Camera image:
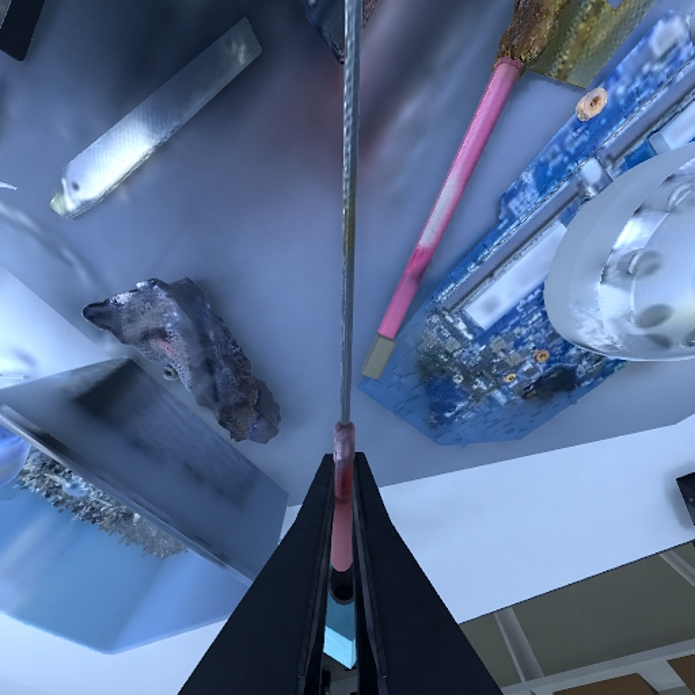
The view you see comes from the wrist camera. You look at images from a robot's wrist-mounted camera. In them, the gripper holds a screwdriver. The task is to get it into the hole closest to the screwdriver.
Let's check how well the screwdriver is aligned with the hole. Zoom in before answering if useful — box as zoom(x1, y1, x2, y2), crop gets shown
zoom(270, 480, 410, 620)
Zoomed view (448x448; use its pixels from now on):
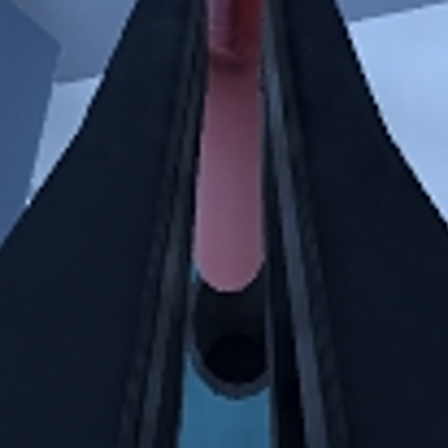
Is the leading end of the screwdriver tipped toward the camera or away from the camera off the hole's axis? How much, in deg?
1° toward
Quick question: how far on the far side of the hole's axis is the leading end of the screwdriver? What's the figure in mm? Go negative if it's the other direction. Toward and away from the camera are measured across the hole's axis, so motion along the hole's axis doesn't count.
-2
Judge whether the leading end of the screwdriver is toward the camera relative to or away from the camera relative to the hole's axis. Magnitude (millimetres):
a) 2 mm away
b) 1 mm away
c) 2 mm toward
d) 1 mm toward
c
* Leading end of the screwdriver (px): (228, 251)
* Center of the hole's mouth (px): (237, 317)
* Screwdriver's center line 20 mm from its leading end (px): (230, 167)
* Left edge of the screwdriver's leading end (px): (194, 250)
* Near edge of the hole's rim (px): (236, 385)
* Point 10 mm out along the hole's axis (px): (238, 283)
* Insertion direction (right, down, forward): [-0.02, 0.95, 0.32]
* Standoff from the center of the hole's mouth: 23 mm
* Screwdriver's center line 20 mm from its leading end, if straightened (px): (230, 170)
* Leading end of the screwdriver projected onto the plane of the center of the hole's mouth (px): (227, 333)
